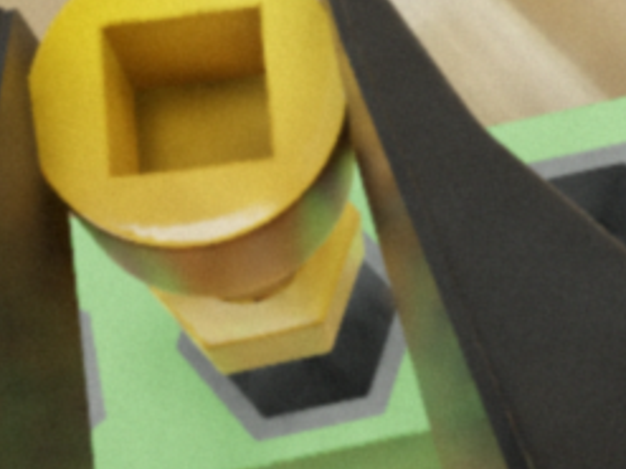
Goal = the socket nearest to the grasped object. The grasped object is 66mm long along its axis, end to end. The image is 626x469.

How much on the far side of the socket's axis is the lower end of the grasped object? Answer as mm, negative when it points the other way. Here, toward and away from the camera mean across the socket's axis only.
2
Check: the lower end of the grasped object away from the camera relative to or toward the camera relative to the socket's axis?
Away
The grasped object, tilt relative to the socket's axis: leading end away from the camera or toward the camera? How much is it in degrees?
Away, 2°
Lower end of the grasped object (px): (259, 274)
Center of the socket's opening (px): (298, 320)
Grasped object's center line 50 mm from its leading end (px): (209, 151)
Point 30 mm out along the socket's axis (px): (279, 261)
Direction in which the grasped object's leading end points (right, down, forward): [0.08, 0.25, 0.96]
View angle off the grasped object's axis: 15°
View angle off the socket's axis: 15°
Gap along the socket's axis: 22 mm
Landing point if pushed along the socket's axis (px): (276, 316)
